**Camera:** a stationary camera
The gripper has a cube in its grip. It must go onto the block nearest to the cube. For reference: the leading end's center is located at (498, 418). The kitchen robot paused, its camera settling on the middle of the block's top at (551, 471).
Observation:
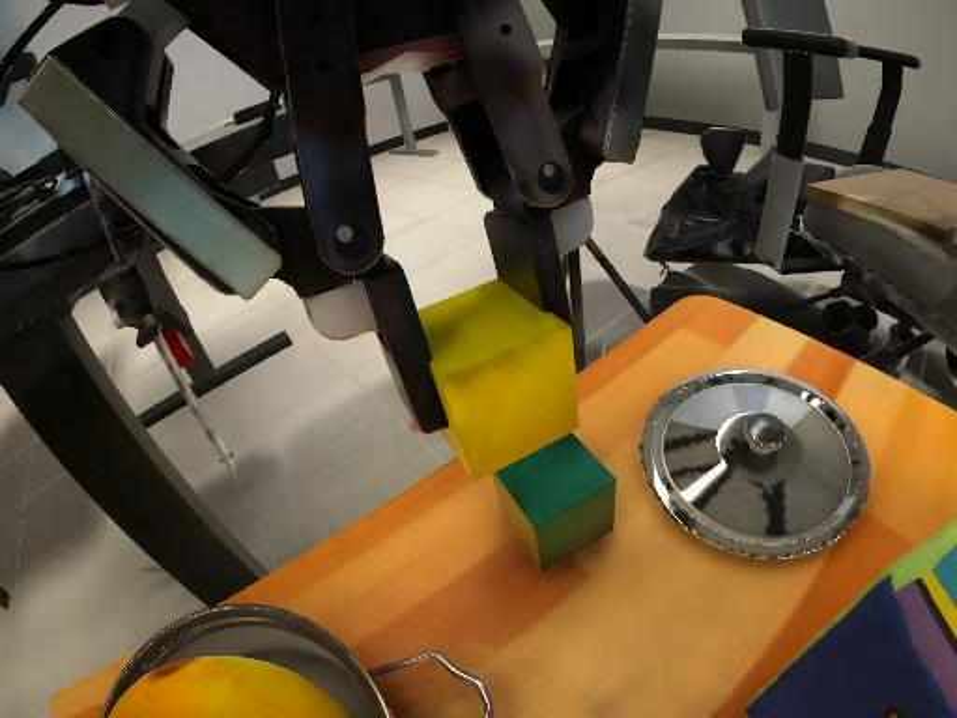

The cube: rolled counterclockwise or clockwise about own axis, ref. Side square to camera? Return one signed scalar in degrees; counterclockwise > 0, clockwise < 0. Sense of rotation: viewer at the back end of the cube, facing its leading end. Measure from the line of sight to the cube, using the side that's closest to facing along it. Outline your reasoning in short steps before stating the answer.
Across its leading end, its midline runs from (447, 443) to (546, 395)
Square to the camera, that would run from (443, 430) to (553, 406)
So it's rolled about 19° counterclockwise
So: +19

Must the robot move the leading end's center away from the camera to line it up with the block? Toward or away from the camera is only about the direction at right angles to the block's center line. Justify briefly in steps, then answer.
Leading end at (498, 418), block at (551, 471)
Gap along the axis ≈ 31.5 mm
Pushed straight on, it lands at (513, 493)
Its miss has a component of 16.0 px toward the camera
Scale that way ≈ 2.58 px/mm
Offset = 16.0 / 2.58 = 6.2 mm
So: Yes

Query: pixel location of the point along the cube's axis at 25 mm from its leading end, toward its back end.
(480, 336)

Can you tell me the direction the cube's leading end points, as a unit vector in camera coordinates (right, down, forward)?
[0.19, 0.80, 0.57]

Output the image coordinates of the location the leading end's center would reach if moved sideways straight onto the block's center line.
(542, 395)
